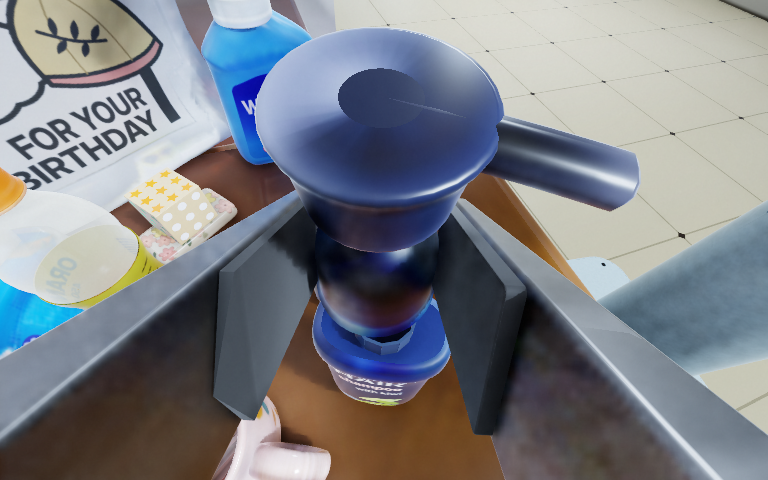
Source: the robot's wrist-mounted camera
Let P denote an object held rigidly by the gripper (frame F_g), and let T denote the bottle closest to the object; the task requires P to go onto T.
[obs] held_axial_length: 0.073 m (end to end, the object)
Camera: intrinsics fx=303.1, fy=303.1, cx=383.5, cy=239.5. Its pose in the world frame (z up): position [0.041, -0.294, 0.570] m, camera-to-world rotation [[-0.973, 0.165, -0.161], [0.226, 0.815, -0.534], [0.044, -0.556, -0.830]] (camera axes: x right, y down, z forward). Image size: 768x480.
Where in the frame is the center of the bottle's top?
x=385, y=312

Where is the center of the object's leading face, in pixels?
x=376, y=275

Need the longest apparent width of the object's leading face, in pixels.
119 px

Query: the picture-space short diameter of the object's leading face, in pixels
112 px

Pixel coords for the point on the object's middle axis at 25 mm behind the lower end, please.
x=377, y=245

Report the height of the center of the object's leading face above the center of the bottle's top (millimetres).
45 mm

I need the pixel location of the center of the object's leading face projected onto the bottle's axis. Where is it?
x=390, y=267

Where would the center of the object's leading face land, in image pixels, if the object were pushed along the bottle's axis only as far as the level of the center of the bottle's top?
x=374, y=319

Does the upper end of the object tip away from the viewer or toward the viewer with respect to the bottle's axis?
Toward

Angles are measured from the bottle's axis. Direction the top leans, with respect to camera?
Toward the camera.

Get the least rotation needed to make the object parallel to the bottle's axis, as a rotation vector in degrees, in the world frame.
[7, -2, 0]

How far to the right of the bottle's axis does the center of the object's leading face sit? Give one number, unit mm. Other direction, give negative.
-5

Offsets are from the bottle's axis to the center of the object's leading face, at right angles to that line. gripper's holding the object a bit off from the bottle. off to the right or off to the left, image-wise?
to the left

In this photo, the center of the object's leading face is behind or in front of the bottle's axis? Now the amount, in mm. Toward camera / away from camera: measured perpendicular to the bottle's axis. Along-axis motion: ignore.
In front, 4 mm

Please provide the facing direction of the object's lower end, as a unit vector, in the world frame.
[-0.04, -0.12, -0.99]

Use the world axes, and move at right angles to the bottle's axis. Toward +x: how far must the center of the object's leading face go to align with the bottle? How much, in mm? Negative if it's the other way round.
-6

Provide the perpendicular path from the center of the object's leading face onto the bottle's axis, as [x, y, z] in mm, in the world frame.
[-5.8, -2.2, 0.0]
